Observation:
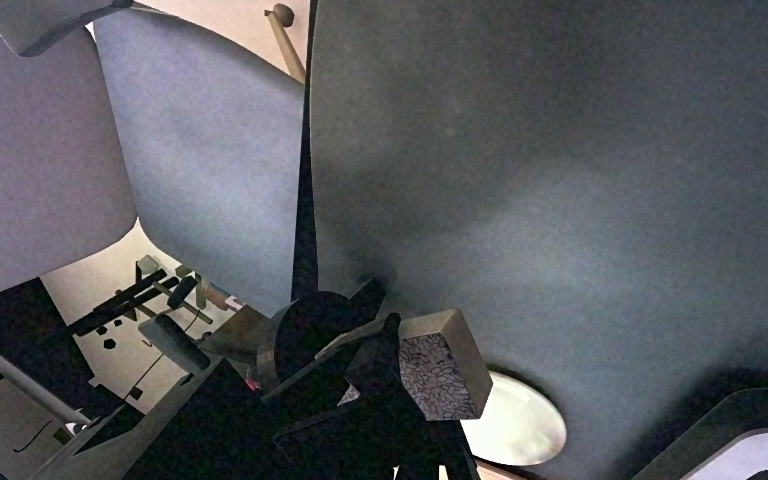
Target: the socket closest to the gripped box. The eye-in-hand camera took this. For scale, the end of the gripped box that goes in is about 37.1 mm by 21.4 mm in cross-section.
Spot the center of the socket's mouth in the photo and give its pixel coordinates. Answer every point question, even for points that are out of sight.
[333, 352]

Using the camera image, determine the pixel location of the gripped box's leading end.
[341, 376]

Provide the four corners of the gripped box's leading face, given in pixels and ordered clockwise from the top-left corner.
[312, 356], [339, 334], [367, 395], [344, 422]

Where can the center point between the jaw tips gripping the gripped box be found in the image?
[407, 355]

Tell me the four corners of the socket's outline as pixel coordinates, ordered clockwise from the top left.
[323, 313], [364, 361], [345, 393], [299, 342]

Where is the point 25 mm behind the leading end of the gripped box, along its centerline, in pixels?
[378, 372]

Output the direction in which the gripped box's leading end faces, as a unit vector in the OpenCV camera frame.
[-0.77, 0.31, 0.56]

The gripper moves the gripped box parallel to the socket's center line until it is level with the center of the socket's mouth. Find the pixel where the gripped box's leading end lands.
[332, 379]

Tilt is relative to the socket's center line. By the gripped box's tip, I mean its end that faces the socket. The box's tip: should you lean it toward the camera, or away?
away

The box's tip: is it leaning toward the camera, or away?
toward

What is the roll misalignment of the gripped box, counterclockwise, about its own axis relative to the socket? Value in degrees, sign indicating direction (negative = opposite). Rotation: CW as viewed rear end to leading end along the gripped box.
-14

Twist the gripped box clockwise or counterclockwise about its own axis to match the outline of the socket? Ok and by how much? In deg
14° counterclockwise

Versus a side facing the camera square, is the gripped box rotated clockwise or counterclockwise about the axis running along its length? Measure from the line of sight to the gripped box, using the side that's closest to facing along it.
Counterclockwise

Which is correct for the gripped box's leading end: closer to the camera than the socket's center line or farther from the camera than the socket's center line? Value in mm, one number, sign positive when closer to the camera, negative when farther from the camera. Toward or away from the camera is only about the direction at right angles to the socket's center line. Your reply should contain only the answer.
5

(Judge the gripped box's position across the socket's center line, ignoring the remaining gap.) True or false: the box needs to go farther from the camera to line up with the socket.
True

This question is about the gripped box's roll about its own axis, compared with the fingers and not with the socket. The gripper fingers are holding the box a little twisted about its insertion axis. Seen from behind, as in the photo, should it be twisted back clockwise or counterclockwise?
Counterclockwise

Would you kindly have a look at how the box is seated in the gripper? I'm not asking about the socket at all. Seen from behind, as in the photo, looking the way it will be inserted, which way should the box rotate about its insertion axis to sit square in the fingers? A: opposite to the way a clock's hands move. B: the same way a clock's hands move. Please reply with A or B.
A

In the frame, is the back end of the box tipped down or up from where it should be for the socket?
down

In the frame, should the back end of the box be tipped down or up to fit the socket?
up
